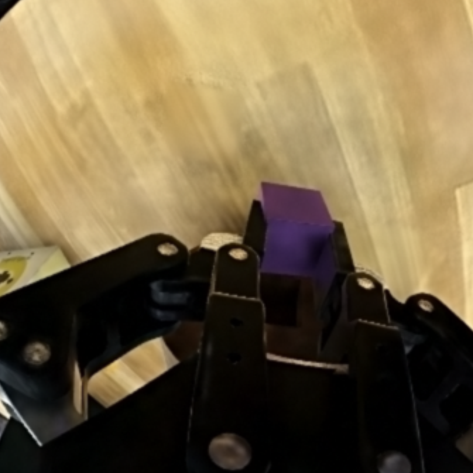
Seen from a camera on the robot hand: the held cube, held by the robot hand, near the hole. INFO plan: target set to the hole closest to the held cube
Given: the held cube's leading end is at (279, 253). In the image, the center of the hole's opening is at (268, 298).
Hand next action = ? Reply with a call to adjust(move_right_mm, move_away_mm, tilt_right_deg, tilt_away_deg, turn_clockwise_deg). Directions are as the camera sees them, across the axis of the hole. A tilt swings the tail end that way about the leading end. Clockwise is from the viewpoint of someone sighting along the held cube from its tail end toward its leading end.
adjust(-1.6, -13.1, -7, 0, 10)
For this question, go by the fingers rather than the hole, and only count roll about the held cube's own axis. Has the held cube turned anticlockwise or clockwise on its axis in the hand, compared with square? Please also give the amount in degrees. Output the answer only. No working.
anticlockwise, 11°
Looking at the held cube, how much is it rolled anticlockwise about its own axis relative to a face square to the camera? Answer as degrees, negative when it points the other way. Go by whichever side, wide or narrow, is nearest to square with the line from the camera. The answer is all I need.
+19
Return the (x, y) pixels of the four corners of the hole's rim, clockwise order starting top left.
(239, 272), (301, 279), (302, 327), (230, 319)
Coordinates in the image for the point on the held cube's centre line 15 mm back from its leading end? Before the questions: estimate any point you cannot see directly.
(289, 224)
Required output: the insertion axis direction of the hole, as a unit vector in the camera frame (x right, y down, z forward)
[-0.13, 0.87, 0.48]
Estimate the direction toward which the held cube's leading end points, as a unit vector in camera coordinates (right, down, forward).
[-0.25, 0.84, 0.48]
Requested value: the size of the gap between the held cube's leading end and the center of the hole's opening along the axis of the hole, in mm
14 mm
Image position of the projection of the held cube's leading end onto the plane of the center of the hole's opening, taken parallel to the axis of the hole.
(275, 277)
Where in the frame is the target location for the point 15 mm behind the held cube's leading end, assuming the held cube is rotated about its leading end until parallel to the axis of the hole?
(284, 223)
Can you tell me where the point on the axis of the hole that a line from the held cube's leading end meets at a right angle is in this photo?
(272, 273)
